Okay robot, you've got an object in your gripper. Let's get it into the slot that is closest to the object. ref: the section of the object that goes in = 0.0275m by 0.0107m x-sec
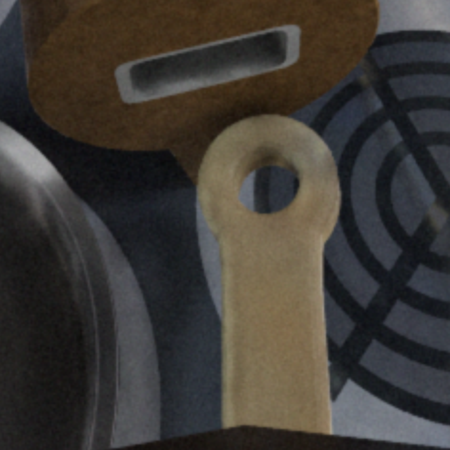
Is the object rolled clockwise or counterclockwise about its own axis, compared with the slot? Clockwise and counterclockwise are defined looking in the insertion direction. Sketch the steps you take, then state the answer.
Across its leading end, its midline runs from (238, 124) to (296, 121)
Matched to the slot, that would run from (238, 122) to (296, 122)
So it's rolled about 7° counterclockwise
So: Counterclockwise
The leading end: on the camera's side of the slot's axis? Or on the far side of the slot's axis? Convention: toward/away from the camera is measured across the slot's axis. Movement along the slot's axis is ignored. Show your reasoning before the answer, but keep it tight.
Leading end at (267, 122), slot at (209, 65)
Gap along the axis ≈ 4.4 mm
Pushed straight in, it lands at (261, 103)
Its miss has a component of 51.2 px away from the camera
Scale that way ≈ 2.33 px/mm
Offset = 51.2 / 2.33 = 22.0 mm
So: Far side
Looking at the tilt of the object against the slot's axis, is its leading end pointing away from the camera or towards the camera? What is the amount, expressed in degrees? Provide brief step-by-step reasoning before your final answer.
If it were straight, the object would be seen about 66° from end-on
It's seen about 64° from end-on
Its rear end leans 66 - 64 = 2° towards the camera, so its leading end points away from the camera
So: 2° away
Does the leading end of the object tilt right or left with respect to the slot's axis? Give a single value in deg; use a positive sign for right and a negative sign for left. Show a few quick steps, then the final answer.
Leading end at (267, 122)
50 mm back along its center line: (276, 403)
If it were straight, that would be at (349, 395)
The difference has a component of 72.7 px left
At about 5.97 px/mm, that's 72.7 / 5.97 = 12.2 mm
Its rear end leans asin(12.2 / 50) = 14° that way, so its leading end points right
So: 14
